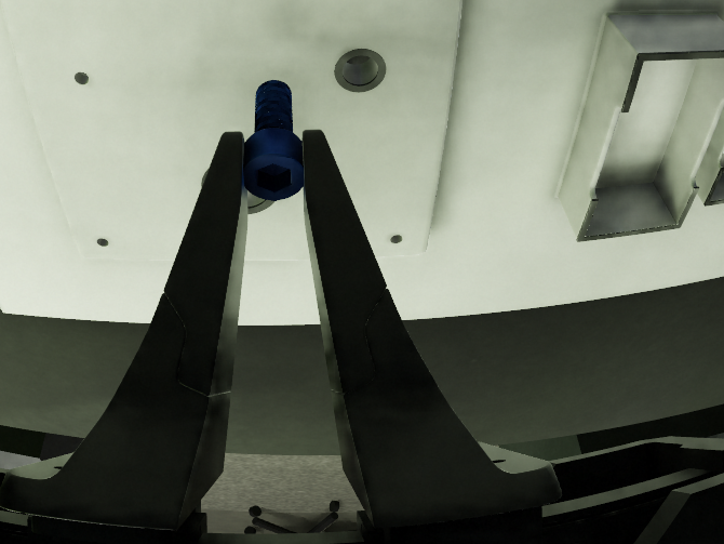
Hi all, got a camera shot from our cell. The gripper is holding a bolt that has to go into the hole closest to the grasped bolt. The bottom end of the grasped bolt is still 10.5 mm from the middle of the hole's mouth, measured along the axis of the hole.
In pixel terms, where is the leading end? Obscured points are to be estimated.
(273, 93)

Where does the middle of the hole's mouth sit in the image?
(360, 71)

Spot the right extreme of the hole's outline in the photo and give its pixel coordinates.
(378, 69)

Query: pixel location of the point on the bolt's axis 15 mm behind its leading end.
(273, 134)

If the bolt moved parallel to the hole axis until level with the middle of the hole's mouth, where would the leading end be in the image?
(274, 68)

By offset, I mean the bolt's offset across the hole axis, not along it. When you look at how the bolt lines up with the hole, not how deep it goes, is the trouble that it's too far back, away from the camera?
No

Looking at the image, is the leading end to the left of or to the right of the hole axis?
left
